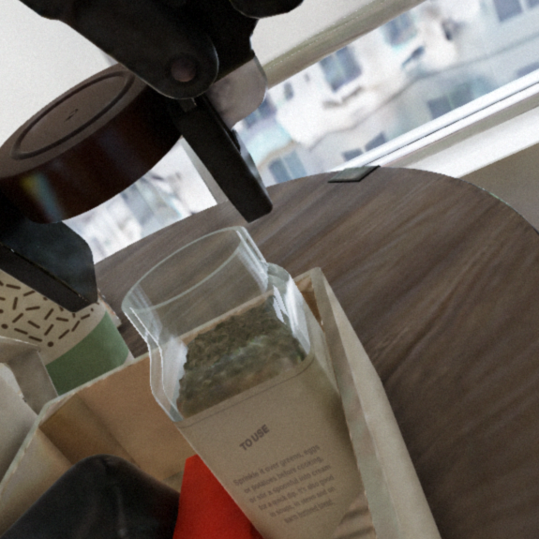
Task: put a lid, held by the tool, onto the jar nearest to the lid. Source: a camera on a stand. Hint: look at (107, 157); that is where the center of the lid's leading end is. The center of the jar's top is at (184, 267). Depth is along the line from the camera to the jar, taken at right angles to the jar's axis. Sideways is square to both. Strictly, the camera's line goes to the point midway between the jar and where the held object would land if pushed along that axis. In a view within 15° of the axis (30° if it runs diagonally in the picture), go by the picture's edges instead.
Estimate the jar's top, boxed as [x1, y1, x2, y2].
[121, 226, 246, 314]

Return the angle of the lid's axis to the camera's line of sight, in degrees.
71.7 degrees

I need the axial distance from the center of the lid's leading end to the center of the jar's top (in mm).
33 mm

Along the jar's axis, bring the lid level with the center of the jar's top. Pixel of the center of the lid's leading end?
(185, 273)

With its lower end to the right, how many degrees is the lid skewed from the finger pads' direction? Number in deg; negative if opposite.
-0.6

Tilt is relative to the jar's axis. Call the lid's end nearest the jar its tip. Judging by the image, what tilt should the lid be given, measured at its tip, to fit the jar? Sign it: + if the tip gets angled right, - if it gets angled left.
-4.0°

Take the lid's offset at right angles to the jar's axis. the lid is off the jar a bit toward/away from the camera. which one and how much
toward, 5 mm

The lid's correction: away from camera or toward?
Away from the camera.

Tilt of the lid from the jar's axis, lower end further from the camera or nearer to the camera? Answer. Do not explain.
further
